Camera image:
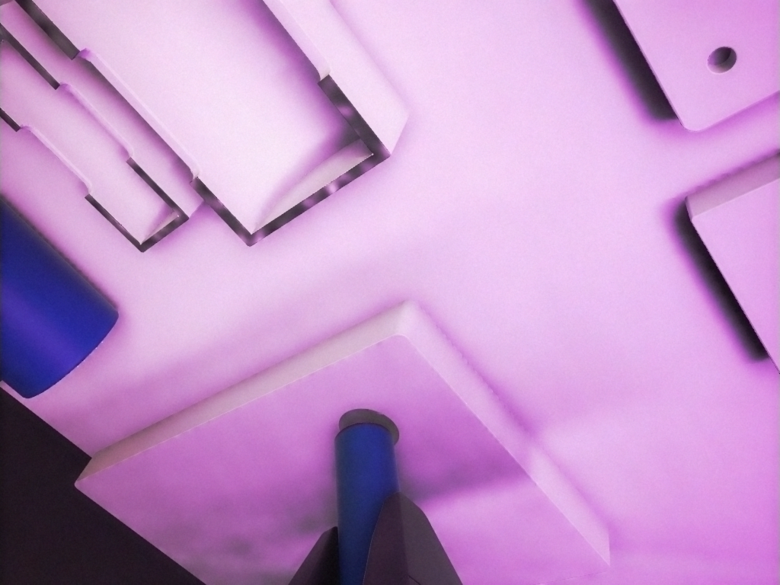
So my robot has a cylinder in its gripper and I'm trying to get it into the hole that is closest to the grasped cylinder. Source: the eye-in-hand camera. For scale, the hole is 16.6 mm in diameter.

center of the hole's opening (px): (368, 430)
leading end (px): (363, 440)
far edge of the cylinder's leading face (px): (358, 459)
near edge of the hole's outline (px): (374, 411)
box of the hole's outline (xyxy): [338, 409, 398, 451]
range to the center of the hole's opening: 18.3 cm
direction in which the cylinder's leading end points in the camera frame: [-0.10, -0.61, 0.79]
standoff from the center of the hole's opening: 5.9 mm
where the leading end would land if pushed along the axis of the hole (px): (368, 423)
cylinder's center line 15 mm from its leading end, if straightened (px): (349, 487)
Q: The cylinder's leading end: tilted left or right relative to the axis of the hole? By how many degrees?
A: 17 degrees left
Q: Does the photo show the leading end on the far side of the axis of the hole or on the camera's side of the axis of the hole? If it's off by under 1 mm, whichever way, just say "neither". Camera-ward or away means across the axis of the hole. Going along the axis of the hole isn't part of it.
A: camera's side
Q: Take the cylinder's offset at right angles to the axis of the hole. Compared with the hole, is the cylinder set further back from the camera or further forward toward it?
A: Further forward
